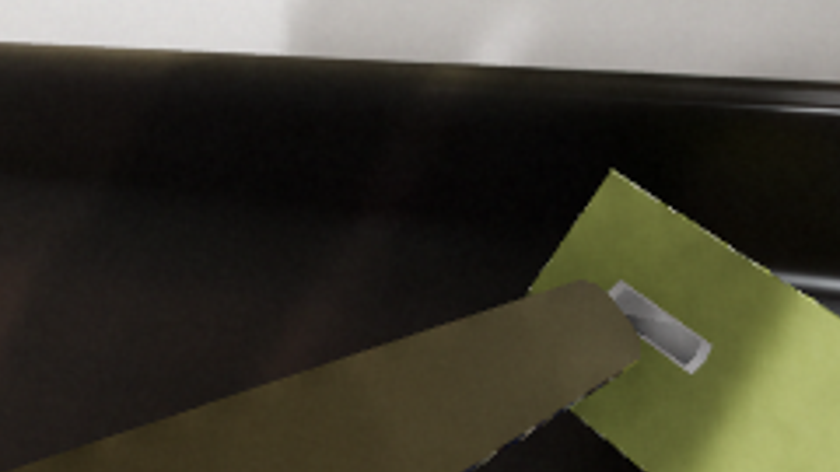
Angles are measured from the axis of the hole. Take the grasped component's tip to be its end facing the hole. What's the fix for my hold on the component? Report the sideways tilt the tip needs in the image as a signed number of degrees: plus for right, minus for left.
-4°

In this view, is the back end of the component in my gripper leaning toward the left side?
Yes

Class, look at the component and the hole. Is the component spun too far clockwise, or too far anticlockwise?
clockwise

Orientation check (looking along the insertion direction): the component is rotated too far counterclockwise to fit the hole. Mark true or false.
False

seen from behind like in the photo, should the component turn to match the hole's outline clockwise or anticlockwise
anticlockwise

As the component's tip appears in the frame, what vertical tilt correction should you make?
Tip tilted down
